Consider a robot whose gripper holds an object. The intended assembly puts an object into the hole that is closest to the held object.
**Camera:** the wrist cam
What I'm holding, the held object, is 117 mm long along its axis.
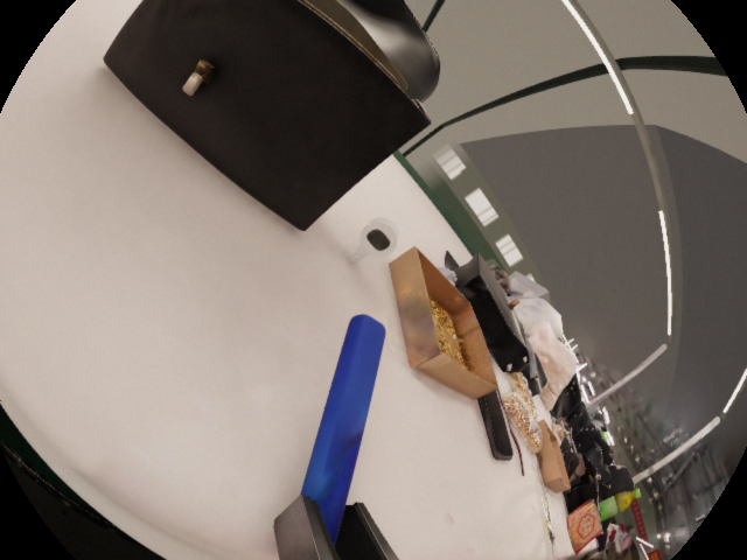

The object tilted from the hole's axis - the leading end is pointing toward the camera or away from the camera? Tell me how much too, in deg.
toward, 27°

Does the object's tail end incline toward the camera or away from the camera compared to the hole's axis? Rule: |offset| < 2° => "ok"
away
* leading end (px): [369, 319]
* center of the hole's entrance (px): [378, 240]
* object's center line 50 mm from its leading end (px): [345, 413]
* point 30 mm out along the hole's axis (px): [373, 251]
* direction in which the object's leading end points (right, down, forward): [0.21, -0.79, 0.58]

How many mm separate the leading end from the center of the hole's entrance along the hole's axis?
Unclear at this size: roughly 96 to 122 mm. A closer look would help.
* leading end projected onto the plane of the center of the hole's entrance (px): [391, 243]
